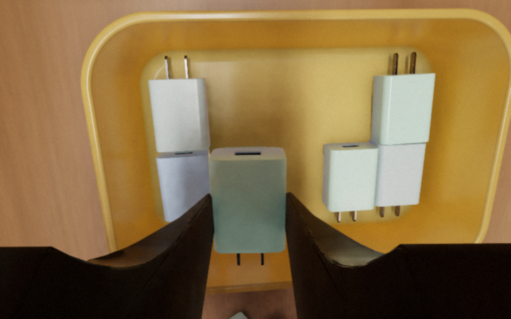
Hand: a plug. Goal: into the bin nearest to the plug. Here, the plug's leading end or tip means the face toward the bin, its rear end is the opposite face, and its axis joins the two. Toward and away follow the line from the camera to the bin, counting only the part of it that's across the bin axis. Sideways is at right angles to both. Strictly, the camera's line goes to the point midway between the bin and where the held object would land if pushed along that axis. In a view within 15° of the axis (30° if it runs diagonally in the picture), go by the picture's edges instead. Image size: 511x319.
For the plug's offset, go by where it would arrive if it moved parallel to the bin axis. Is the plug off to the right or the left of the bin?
It's off to the left.

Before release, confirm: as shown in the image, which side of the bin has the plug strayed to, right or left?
Left

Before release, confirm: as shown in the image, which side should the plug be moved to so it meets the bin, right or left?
Right

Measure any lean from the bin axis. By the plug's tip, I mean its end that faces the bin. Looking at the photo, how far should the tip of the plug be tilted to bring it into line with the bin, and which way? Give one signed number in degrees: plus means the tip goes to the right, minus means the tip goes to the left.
-4°

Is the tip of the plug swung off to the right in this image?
Yes.
